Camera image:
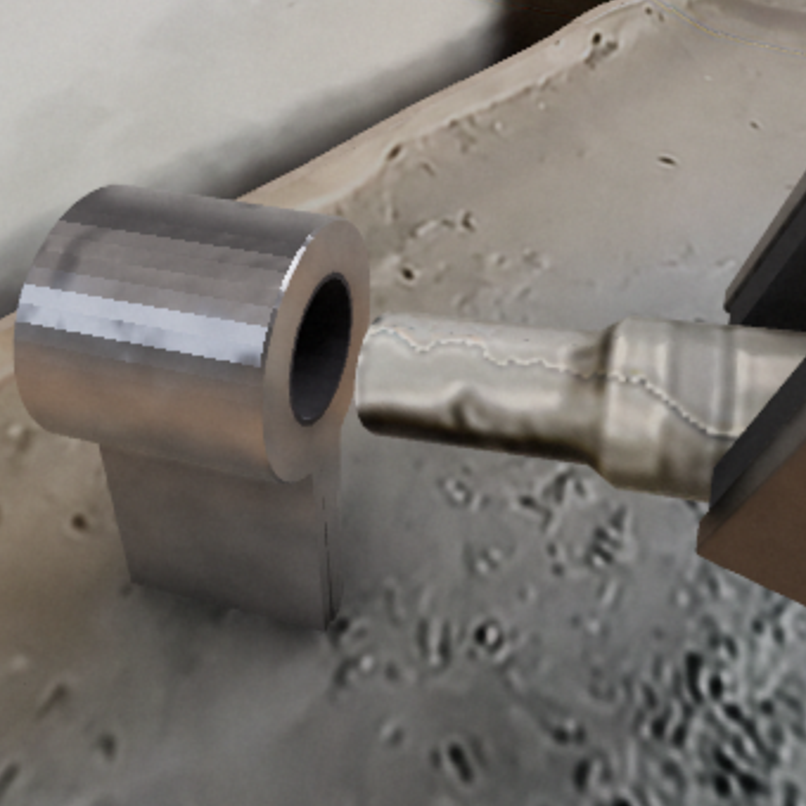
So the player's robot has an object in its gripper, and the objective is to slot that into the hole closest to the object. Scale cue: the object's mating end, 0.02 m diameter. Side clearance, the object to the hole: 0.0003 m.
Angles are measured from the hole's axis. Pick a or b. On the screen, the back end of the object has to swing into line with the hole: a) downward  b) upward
a

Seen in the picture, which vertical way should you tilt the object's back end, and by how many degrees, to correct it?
Down, 3°

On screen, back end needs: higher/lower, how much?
Lower, 3°

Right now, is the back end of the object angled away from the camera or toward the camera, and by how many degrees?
Toward the camera, 5 degrees

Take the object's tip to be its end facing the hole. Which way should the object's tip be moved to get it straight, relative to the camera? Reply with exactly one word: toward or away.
toward

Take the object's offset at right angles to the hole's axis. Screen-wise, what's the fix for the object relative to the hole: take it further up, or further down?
Take it further up on the screen.

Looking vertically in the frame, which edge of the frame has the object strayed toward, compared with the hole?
The bottom edge

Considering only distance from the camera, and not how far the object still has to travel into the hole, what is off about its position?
It is too far from the camera

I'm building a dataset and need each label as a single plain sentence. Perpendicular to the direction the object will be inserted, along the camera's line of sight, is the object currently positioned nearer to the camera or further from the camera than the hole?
It is positioned further from the camera.
